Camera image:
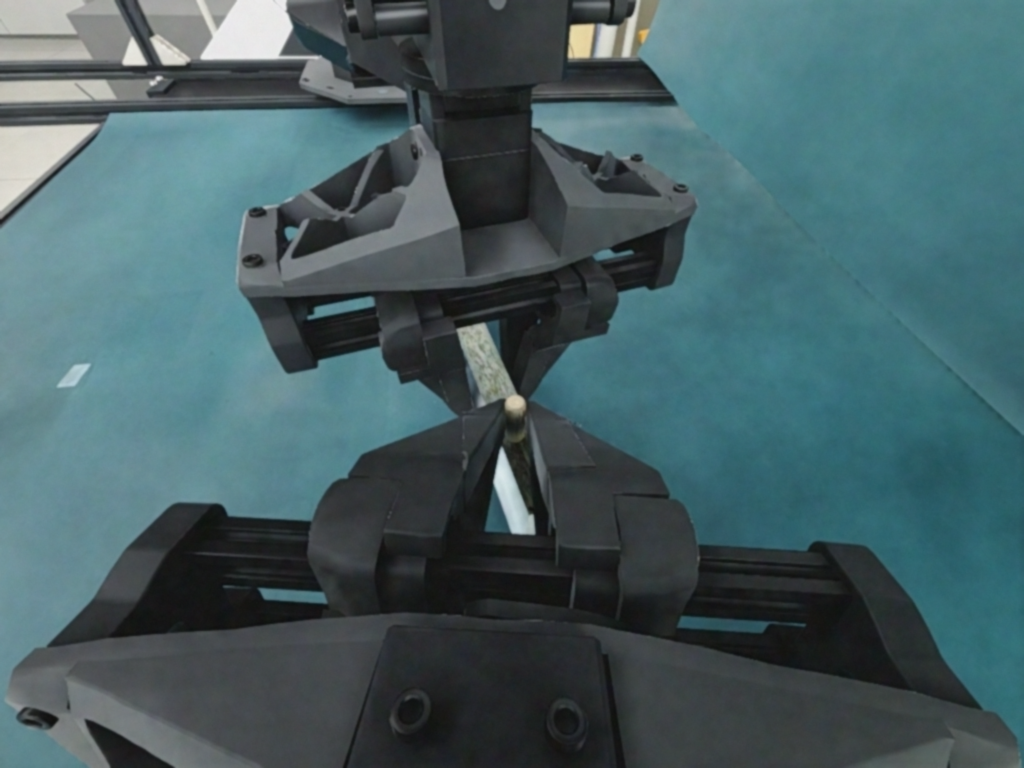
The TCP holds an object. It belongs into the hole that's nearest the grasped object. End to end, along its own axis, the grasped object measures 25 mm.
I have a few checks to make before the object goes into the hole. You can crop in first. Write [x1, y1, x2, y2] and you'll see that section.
[470, 380, 570, 480]
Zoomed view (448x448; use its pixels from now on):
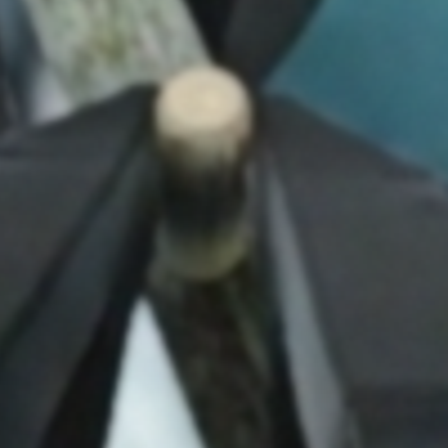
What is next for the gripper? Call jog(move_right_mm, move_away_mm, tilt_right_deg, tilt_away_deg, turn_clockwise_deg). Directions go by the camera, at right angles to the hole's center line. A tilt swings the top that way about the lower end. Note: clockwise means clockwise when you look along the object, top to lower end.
jog(0.7, 2.3, 1, 0, 0)
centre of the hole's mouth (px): (207, 243)
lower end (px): (200, 252)
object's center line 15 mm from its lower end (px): (202, 161)
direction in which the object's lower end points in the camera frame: [-0.01, 0.63, 0.78]
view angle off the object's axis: 32 degrees
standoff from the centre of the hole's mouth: 2.1 mm
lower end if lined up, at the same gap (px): (208, 231)
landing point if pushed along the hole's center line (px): (199, 264)
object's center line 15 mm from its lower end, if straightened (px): (206, 161)
